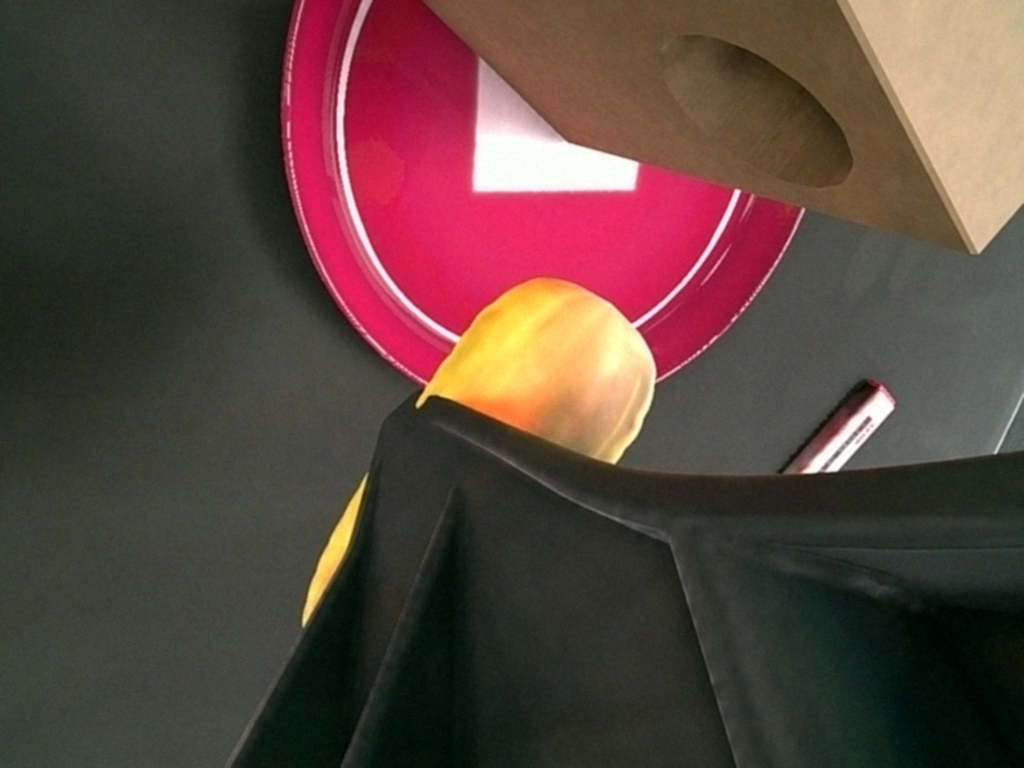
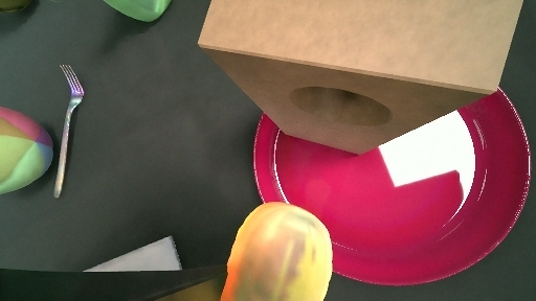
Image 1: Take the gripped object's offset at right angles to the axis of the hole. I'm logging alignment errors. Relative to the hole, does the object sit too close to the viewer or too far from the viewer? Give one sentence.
It sits too close to the viewer.
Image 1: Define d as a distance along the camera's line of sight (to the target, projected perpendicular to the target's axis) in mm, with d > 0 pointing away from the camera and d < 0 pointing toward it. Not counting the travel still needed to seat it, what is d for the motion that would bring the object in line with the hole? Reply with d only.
5.7
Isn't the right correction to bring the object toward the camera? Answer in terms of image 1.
No
